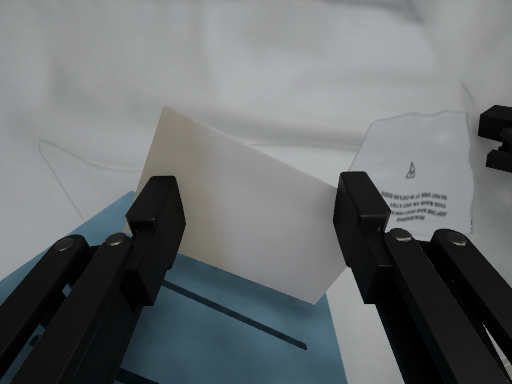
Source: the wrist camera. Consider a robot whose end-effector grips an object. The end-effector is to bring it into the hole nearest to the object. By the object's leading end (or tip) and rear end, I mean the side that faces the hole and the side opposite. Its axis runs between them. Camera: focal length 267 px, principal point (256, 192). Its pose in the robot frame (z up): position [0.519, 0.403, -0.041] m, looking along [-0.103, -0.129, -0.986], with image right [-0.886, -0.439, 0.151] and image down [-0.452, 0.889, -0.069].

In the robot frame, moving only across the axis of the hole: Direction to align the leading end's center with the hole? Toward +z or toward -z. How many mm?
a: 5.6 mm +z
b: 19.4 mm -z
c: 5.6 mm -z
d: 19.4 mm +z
a
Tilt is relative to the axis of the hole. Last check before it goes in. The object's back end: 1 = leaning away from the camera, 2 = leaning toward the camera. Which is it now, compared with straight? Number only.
2
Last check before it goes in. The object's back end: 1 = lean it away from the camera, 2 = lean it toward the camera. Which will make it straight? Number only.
1
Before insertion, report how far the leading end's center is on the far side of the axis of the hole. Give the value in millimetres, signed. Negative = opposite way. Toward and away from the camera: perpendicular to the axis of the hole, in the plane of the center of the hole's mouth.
+6.0
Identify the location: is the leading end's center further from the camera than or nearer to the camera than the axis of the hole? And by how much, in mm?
further, 6.0 mm
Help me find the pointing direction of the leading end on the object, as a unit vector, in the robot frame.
[-0.01, 0.85, -0.52]
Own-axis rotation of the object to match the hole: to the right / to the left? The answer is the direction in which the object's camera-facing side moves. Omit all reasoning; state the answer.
left
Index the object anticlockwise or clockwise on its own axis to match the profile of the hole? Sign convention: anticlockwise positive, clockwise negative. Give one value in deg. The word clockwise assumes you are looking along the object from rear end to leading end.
-5
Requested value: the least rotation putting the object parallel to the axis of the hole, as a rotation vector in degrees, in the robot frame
[3, 0, -1]
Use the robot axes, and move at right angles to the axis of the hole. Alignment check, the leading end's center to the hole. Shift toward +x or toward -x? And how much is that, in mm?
-x, 1.2 mm
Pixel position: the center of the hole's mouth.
(212, 305)
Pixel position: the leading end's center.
(225, 270)
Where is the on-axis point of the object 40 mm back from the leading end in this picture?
(279, 178)
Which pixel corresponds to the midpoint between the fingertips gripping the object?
(257, 202)
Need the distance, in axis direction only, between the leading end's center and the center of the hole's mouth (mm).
10.6 mm
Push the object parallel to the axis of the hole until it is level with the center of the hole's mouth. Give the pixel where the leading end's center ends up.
(213, 290)
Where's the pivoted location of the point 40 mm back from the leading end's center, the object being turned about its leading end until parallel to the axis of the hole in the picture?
(280, 176)
